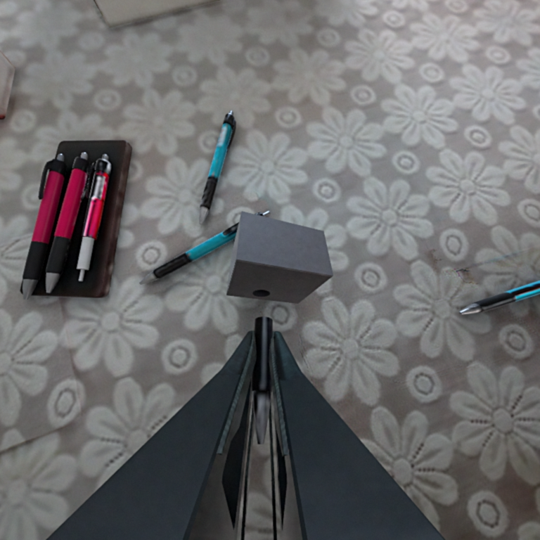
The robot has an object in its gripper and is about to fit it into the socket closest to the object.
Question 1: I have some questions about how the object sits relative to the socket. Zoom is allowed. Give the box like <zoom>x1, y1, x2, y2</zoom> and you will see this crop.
<zoom>210, 250, 370, 410</zoom>
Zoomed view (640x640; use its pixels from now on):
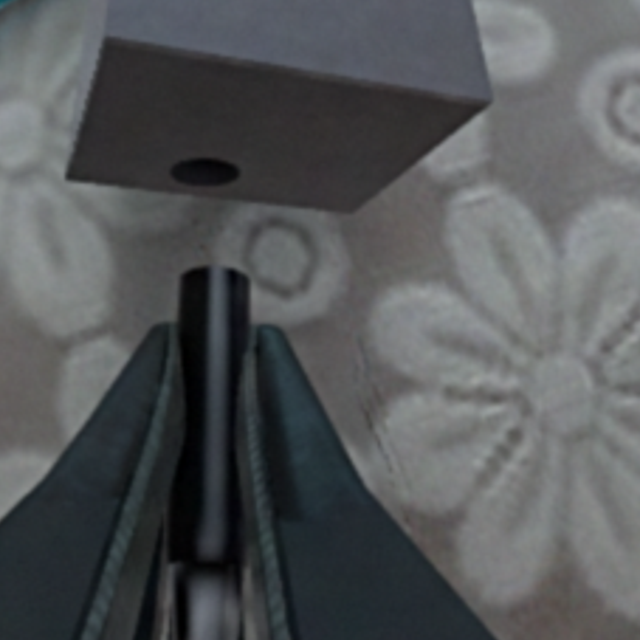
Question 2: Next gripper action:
Tilt the object's rear end 8.9° away from the camera, pivoting on its leading end. Shift the object 1.6 mm left and 5.6 mm away from the camera. Then slide it straight in.
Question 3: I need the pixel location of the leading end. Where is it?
[214, 281]
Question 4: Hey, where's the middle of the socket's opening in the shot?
[205, 173]
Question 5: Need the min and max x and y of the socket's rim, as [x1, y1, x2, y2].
[169, 157, 240, 187]
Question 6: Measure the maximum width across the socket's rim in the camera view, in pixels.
72 px
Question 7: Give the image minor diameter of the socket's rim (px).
29 px
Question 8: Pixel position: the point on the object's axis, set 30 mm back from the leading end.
[208, 535]
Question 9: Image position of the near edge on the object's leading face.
[214, 265]
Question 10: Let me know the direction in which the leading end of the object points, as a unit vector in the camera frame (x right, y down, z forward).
[0.00, -0.76, 0.64]
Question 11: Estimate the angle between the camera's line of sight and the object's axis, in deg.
65.6°
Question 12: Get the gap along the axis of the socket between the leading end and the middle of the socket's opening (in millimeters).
18.7 mm
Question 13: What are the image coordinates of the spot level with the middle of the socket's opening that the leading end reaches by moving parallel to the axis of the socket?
[215, 158]
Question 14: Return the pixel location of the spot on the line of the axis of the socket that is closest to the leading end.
[202, 292]
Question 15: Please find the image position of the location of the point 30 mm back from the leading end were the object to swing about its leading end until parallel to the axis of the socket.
[210, 538]
